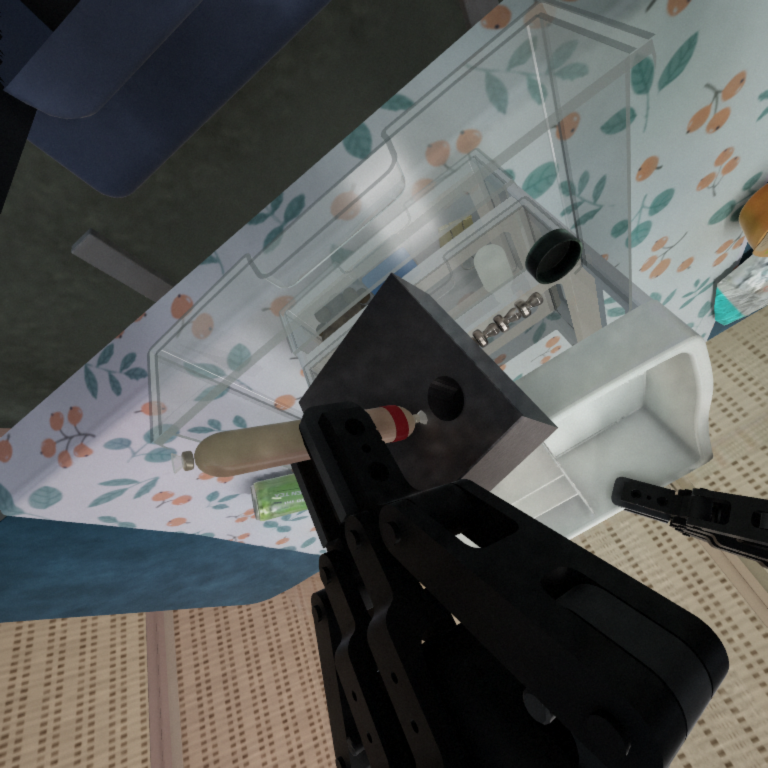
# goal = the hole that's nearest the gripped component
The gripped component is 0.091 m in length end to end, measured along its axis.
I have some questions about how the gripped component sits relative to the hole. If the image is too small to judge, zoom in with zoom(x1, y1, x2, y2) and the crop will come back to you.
zoom(350, 330, 510, 490)
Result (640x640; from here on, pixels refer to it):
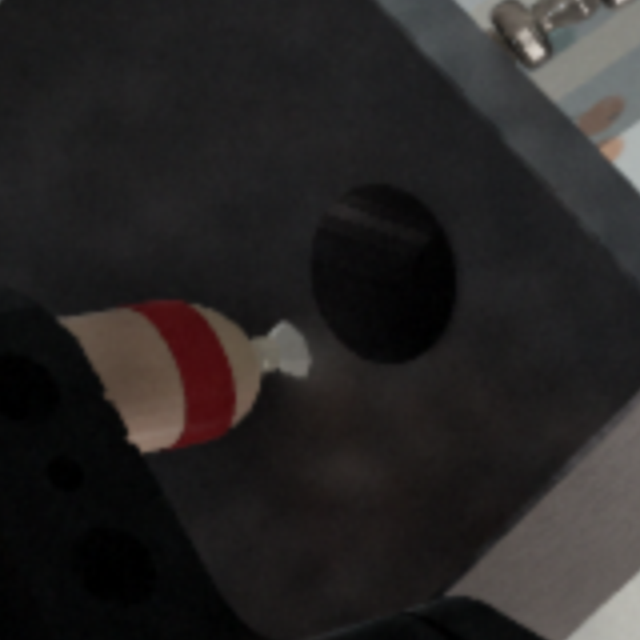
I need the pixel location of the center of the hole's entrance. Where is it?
[380, 272]
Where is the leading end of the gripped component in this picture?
[291, 348]
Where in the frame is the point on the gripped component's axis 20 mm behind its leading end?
[129, 378]
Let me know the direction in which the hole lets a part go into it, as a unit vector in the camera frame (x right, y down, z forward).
[0.68, 0.20, 0.70]
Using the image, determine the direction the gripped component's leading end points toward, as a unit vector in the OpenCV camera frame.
[0.82, -0.09, 0.56]
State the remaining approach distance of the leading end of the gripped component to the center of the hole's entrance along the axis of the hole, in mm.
1 mm
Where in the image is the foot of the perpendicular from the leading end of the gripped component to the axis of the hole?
[374, 270]
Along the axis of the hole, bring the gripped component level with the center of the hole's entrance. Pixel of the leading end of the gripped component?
[297, 350]
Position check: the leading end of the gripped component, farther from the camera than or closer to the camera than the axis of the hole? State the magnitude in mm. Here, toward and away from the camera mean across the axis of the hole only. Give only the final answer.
farther, 7 mm
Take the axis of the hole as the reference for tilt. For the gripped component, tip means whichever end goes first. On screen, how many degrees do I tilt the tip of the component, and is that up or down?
18.6°, down
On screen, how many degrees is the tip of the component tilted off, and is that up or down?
18.6°, up
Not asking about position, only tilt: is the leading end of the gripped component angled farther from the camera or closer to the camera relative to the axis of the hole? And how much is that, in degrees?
closer, 8.7°
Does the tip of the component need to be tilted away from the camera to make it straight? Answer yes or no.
yes
